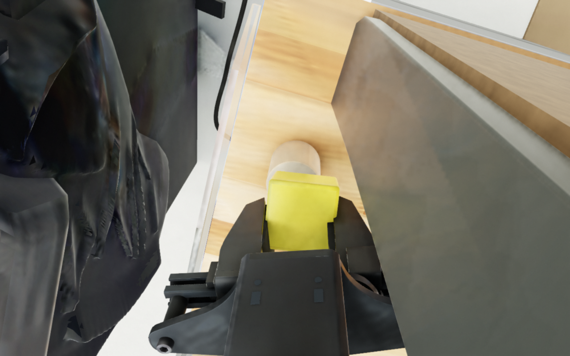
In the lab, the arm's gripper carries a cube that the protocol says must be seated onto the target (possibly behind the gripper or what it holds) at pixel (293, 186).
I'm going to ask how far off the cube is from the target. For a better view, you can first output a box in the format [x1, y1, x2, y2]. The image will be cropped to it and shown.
[250, 100, 420, 270]
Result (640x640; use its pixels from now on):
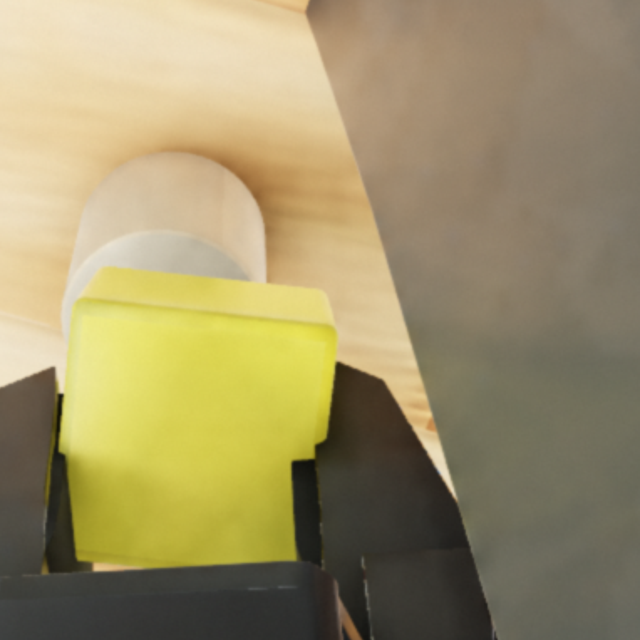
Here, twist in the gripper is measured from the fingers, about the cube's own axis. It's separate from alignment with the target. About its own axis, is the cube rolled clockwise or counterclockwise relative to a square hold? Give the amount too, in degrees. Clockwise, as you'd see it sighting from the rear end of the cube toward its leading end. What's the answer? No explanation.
Clockwise, 10°
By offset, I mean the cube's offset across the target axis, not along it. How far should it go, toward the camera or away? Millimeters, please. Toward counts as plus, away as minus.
-1.7 mm
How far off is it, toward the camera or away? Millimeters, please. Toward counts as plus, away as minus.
+1.7 mm
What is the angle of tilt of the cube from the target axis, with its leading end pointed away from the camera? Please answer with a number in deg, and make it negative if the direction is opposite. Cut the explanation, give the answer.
18
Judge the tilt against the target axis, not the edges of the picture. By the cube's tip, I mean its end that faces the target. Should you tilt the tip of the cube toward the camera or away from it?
toward
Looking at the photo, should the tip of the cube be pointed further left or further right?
It should be pointed further left.
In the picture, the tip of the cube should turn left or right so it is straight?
left
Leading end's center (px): [200, 391]
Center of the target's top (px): [163, 324]
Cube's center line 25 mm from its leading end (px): [192, 439]
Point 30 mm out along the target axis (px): [152, 439]
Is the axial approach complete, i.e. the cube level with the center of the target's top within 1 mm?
No
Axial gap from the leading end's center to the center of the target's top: 20.3 mm
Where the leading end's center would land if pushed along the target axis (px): [203, 317]
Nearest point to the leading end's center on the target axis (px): [156, 399]
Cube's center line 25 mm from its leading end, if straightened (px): [194, 502]
